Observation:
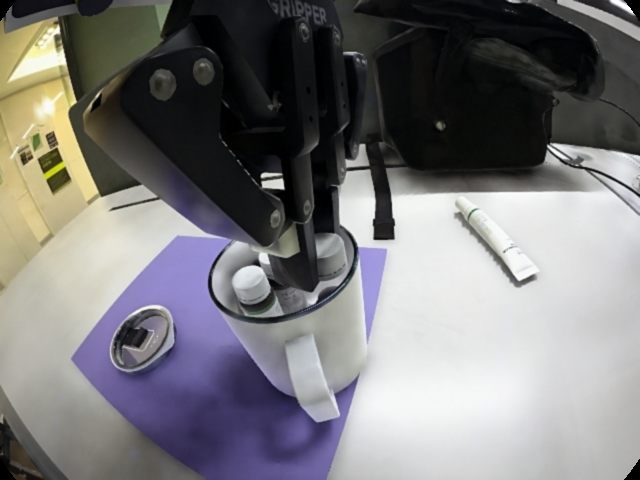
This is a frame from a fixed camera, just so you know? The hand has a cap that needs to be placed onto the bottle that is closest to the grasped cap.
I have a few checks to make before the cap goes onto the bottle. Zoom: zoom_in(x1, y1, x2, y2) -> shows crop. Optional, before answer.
zoom_in(260, 200, 370, 310)
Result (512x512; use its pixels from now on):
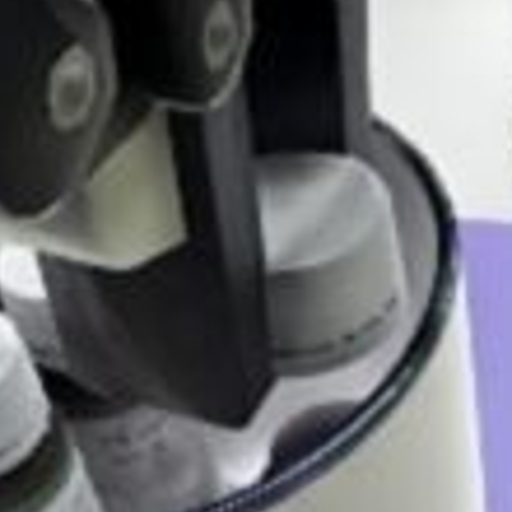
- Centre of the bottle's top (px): (336, 449)
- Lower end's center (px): (303, 310)
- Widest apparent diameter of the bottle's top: 138 px
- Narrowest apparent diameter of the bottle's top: 101 px
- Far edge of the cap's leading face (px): (290, 251)
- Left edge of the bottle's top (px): (268, 463)
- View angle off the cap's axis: 51°
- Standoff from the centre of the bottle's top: 22.2 mm
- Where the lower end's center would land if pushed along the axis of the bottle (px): (333, 450)
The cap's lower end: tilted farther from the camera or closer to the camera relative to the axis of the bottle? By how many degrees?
3° closer
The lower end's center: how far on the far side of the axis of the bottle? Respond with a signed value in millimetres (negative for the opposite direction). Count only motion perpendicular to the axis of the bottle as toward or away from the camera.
0.0
